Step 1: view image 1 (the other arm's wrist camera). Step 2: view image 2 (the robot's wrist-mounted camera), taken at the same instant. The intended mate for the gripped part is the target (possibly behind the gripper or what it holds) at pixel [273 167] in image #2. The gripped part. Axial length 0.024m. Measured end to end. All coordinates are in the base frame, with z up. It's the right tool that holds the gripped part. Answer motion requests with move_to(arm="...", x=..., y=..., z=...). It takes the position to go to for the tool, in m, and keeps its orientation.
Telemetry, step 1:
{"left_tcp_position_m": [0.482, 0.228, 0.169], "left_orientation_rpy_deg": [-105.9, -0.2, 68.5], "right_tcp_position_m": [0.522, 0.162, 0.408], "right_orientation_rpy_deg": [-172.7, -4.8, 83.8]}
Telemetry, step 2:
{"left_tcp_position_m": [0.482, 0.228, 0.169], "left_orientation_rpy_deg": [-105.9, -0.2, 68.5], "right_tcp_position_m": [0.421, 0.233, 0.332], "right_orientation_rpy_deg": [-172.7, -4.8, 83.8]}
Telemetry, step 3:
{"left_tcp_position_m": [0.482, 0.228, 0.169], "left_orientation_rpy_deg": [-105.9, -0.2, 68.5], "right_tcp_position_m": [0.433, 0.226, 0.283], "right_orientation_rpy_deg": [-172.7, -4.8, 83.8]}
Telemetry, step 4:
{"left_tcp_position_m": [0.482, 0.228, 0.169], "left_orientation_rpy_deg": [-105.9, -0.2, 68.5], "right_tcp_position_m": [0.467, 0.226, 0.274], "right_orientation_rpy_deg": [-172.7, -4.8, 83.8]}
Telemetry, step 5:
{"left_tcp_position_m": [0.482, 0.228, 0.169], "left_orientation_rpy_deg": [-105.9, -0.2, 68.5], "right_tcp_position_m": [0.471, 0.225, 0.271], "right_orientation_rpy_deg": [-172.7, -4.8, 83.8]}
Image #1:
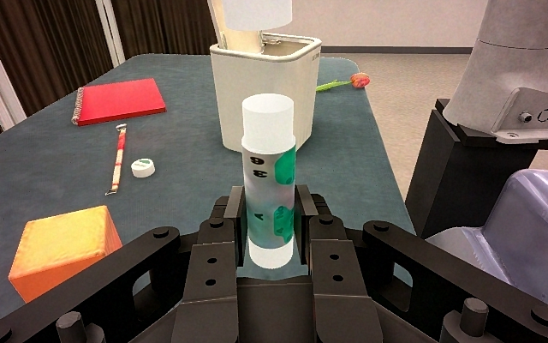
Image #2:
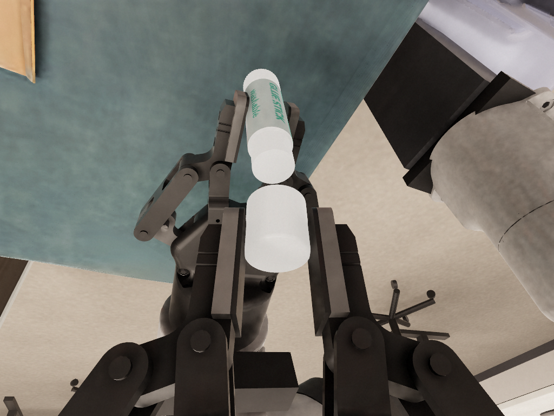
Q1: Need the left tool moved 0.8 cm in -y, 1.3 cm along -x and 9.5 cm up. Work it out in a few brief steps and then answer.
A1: Now at [0.482, 0.228, 0.169]
Move by [-0.013, -0.008, 0.095]
x: 0.482 - 0.013 = 0.469
y: 0.228 - 0.008 = 0.220
z: 0.169 + 0.095 = 0.264
Final answer: move_to(arm="left", x=0.469, y=0.220, z=0.264)
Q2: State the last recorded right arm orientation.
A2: [-172.7, -4.8, 83.8]
